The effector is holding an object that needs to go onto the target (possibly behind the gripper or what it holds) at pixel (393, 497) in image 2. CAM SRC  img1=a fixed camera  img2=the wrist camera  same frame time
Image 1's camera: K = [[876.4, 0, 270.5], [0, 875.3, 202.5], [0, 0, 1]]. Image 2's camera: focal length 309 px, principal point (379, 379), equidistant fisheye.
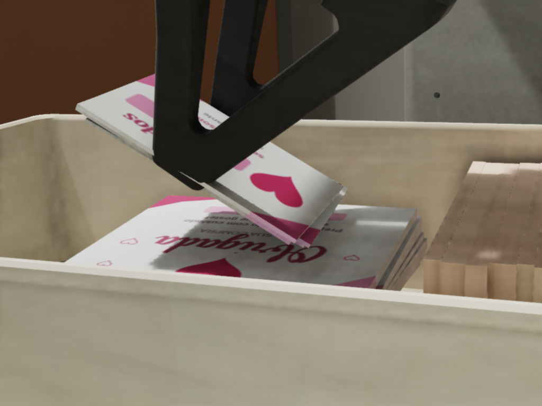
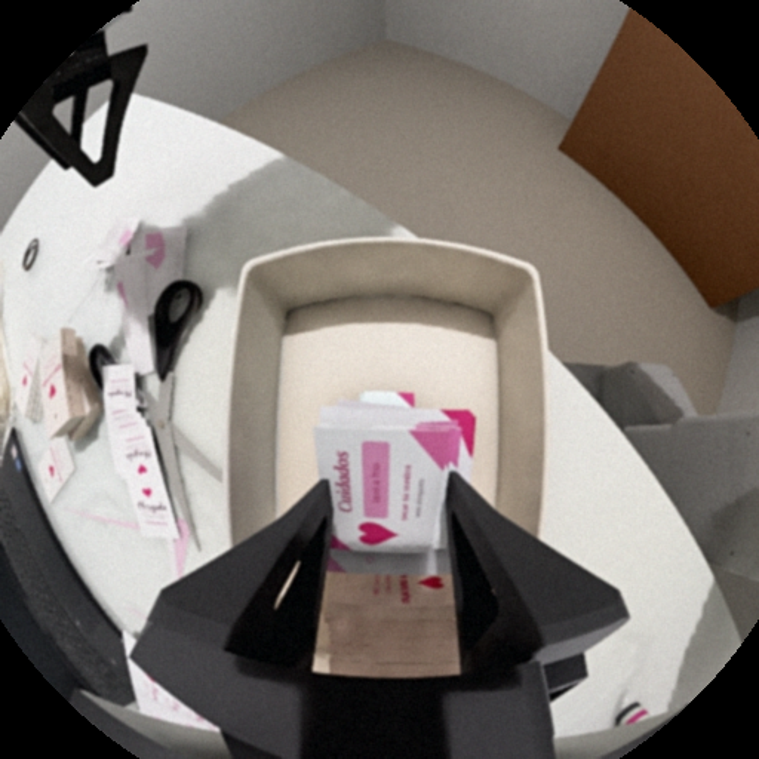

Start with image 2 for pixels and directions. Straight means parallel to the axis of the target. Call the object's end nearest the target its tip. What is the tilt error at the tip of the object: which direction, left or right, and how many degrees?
Right, 2°

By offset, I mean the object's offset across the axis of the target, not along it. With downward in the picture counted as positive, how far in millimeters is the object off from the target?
-5.7 mm

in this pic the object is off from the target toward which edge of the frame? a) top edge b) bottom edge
a

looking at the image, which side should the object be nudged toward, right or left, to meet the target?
left

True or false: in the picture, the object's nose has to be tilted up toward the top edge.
False

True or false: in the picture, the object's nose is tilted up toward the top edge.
True

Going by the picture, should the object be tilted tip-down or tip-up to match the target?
tip-down
